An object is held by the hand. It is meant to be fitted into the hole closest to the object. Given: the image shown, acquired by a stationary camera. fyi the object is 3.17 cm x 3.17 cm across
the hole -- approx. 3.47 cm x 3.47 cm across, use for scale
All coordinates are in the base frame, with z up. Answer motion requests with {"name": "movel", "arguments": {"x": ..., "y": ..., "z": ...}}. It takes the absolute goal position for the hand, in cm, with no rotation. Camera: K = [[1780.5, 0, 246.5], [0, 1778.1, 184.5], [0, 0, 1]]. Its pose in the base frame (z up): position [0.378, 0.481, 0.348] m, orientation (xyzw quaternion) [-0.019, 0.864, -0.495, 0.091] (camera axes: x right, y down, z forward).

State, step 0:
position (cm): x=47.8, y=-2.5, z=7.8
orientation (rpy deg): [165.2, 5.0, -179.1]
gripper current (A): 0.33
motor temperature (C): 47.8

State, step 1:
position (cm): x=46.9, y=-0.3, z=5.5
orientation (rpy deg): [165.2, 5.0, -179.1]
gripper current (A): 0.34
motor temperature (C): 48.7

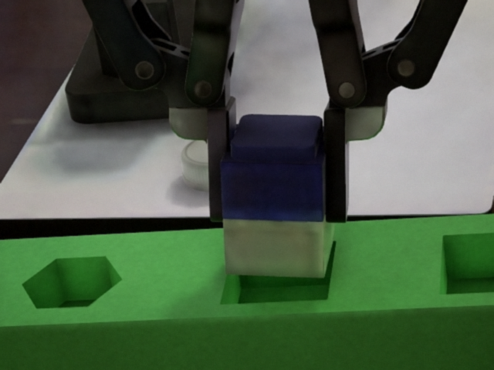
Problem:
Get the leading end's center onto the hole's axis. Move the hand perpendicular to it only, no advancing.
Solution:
{"name": "movel", "arguments": {"x": 47.0, "y": -0.1, "z": 5.5}}

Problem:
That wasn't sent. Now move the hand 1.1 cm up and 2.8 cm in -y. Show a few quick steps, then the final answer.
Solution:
Now at x=46.9, y=-0.3, z=5.5
Move by x=0.0, y=-2.8, z=1.1
x: 46.9 + 0.0 = 46.9
y: -0.3 - 2.8 = -3.1
z: 5.5 + 1.1 = 6.6
Answer: {"name": "movel", "arguments": {"x": 46.9, "y": -3.1, "z": 6.6}}
